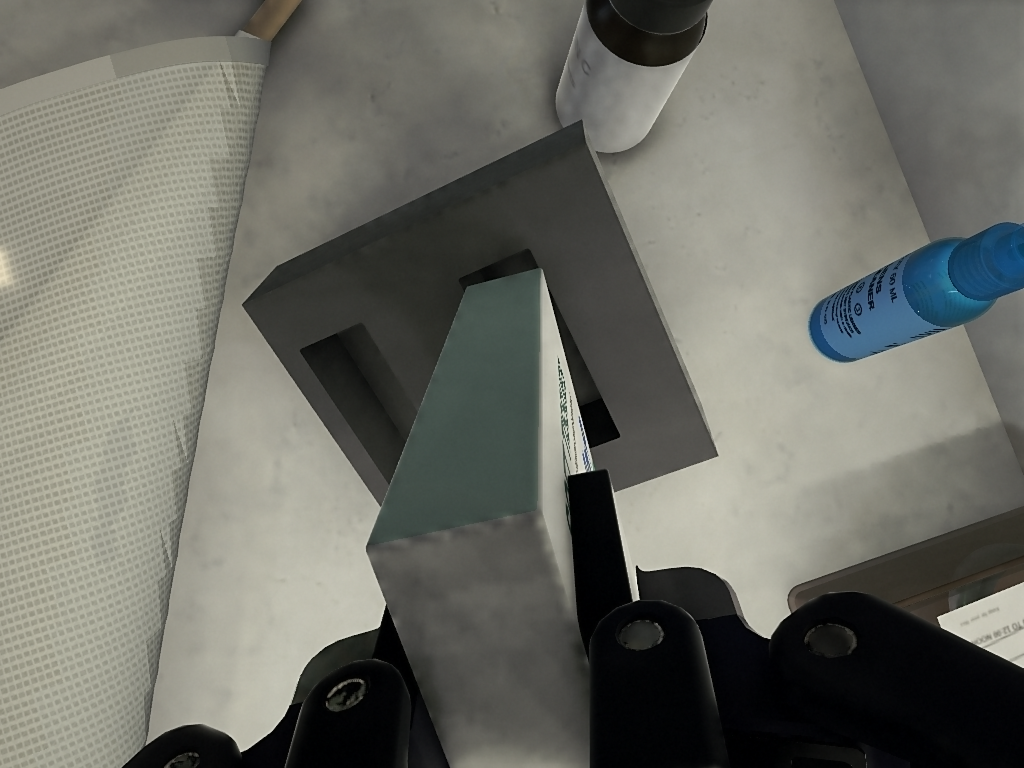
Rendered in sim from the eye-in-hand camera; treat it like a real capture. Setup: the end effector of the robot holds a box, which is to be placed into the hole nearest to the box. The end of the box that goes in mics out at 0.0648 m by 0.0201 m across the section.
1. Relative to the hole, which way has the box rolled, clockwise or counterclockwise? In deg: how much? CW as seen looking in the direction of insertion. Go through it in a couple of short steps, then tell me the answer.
Across its leading end, its midline runs from [499, 400] to [572, 383]
Matched to the hole, that would run from [502, 406] to [570, 377]
So it's rolled about 10° clockwise
=> clockwise, 10°

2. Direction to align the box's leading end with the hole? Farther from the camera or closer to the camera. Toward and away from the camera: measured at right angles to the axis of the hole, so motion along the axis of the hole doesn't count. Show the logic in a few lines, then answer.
Leading end at [535, 392], hole at [543, 362]
Gap along the axis ≈ 21.7 mm
Pushed straight in, it lands at [537, 355]
Its miss has a component of 6.4 px closer to the camera
Scale that way ≈ 3.06 px/mm
Offset = 6.4 / 3.06 = 2.1 mm
=> farther

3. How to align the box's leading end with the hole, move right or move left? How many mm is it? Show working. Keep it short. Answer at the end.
Leading end at [535, 392], hole at [543, 362]
Gap along the axis ≈ 21.7 mm
Pushed straight in, it lands at [537, 355]
Its miss has a component of 6.2 px left
Scale that way ≈ 3.43 px/mm
Offset = 6.2 / 3.43 = 1.8 mm
=> right, 1.8 mm

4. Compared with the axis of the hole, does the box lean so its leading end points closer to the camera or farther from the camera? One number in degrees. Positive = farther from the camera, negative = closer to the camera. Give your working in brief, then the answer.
If it were straight, the box would be seen about 29° from end-on
It's seen about 22° from end-on
Its back end leans 29 - 22 = 7° closer to the camera, so its leading end points farther from the camera
=> 7

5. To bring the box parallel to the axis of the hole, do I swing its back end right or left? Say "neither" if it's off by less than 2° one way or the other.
neither
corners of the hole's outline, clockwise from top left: [457, 279], [529, 247], [621, 437], [555, 461]
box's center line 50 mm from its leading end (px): [533, 481]
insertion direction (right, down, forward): [0.05, -0.48, 0.88]
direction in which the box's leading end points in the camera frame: [0.04, -0.36, 0.93]
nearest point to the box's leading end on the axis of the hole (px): [542, 399]
